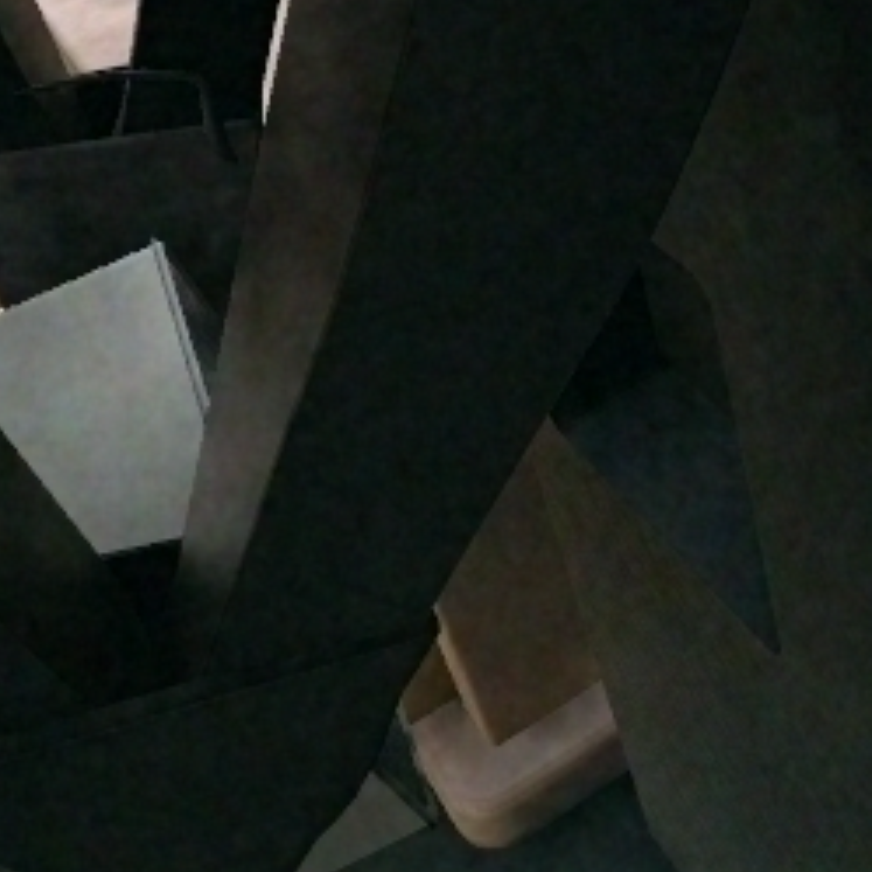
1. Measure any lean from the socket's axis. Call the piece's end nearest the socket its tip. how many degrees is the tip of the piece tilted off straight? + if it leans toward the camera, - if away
+12°

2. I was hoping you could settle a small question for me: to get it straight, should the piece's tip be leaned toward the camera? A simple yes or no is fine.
No

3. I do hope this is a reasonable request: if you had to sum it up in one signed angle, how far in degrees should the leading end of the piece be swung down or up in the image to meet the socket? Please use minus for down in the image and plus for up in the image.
+4°

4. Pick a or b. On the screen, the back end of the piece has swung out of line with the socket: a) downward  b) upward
b
